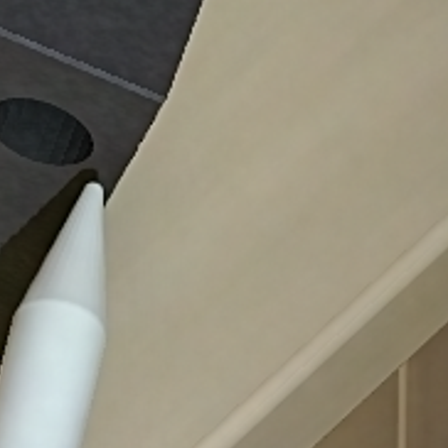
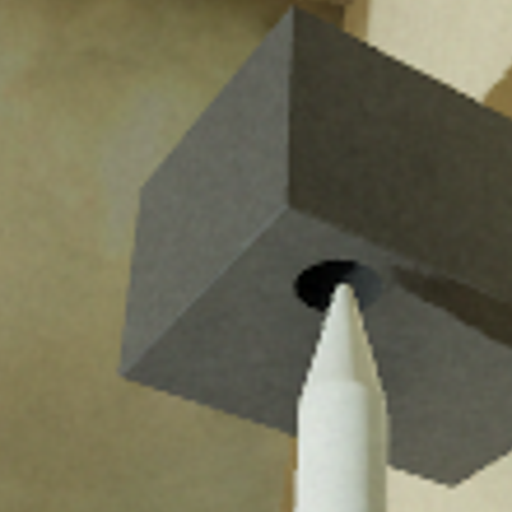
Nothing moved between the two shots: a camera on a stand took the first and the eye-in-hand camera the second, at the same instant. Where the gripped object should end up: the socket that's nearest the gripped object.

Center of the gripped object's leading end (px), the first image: (94, 185)
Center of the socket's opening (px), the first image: (40, 131)
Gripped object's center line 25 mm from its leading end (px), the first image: (42, 397)
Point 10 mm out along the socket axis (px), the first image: (8, 214)
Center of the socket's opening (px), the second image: (339, 287)
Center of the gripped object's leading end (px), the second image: (344, 287)
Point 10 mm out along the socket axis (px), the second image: (339, 357)
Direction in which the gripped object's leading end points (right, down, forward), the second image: [0.02, -0.74, 0.67]
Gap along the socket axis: 5.5 mm
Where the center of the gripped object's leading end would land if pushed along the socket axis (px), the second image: (344, 248)
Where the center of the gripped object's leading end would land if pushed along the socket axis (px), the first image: (111, 139)
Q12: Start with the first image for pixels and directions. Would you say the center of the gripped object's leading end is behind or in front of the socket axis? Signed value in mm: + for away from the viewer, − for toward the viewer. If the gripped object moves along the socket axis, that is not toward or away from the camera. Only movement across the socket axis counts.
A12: -3.2
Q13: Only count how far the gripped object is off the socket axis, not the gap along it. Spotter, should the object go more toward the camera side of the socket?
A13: No
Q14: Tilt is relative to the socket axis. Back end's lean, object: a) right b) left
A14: a
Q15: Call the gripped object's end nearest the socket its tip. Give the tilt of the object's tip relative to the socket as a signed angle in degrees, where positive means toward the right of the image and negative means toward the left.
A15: -5°
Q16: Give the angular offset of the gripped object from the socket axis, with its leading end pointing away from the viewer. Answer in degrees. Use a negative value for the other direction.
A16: 4
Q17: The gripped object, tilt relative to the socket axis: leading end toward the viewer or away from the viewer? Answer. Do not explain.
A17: Away
